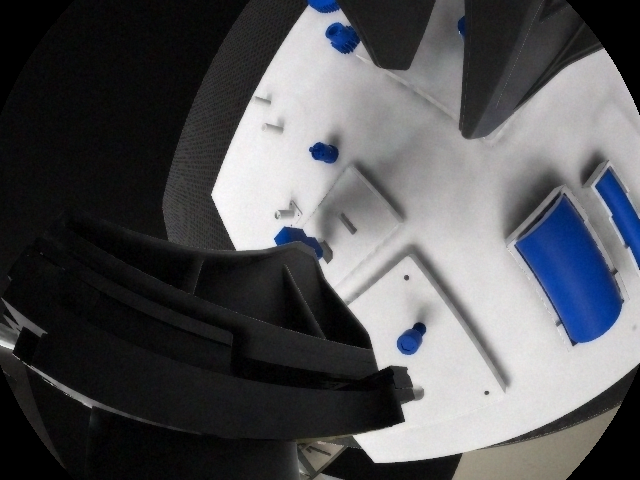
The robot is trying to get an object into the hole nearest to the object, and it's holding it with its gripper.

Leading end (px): (315, 247)

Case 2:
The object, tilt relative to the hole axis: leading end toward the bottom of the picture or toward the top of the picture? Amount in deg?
Down, 9°
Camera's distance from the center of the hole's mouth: 16.4 cm
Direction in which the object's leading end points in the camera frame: [0.62, 0.06, 0.78]
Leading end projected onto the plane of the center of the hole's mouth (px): (323, 246)
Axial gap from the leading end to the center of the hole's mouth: 9 mm
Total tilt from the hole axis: 10°
